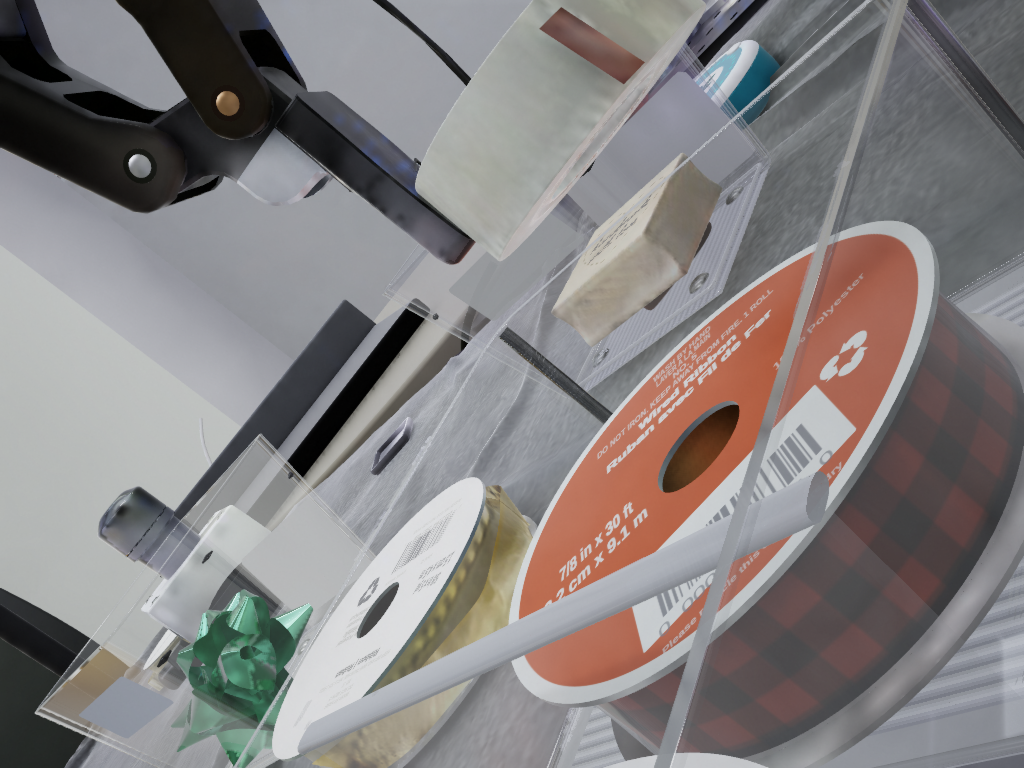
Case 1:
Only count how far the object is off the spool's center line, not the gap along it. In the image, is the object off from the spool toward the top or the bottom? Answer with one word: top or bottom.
top
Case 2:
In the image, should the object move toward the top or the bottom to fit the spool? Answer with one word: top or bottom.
bottom
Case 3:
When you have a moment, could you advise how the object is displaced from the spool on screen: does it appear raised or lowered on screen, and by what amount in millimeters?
Raised, 28.7 mm
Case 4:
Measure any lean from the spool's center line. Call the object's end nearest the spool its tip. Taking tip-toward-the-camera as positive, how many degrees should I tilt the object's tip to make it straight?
-10 degrees
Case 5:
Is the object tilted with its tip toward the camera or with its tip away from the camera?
It's tilted 10° with its tip toward the camera.
